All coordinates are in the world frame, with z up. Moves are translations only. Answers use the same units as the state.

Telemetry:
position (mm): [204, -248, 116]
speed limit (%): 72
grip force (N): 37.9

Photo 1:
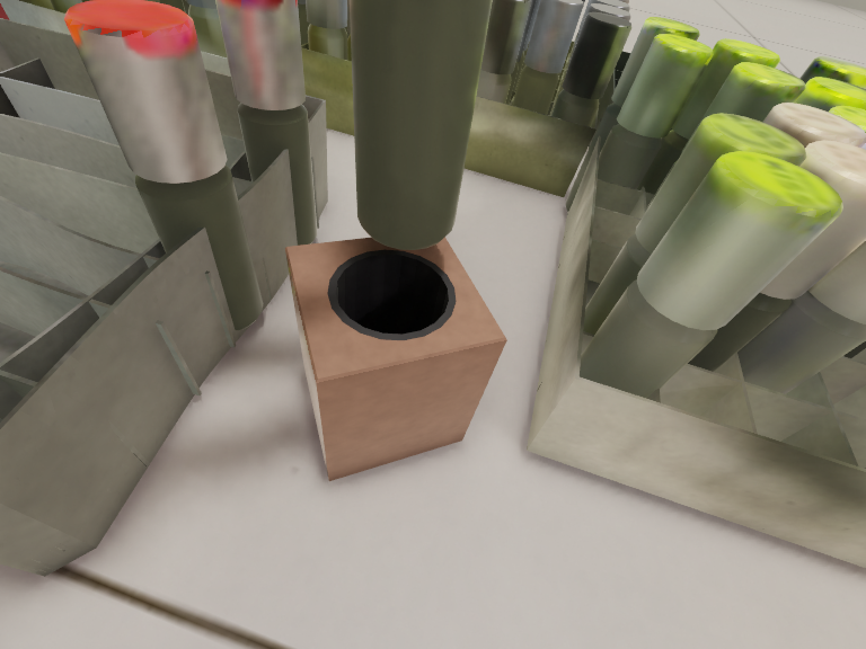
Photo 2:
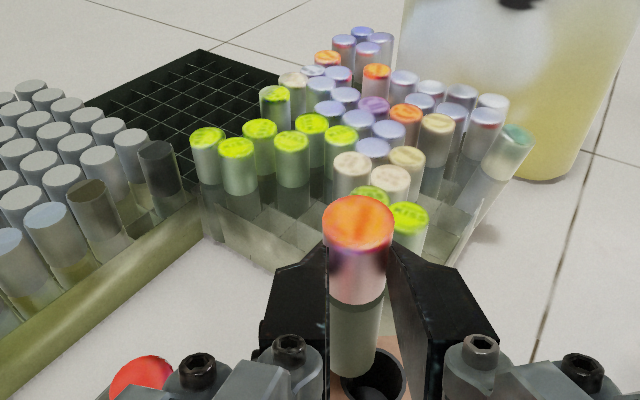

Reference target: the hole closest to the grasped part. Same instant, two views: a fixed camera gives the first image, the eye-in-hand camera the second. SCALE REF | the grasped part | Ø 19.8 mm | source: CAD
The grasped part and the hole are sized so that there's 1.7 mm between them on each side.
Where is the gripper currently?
[204, -248, 116]
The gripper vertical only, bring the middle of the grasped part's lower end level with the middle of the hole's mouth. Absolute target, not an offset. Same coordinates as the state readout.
[204, -248, 107]
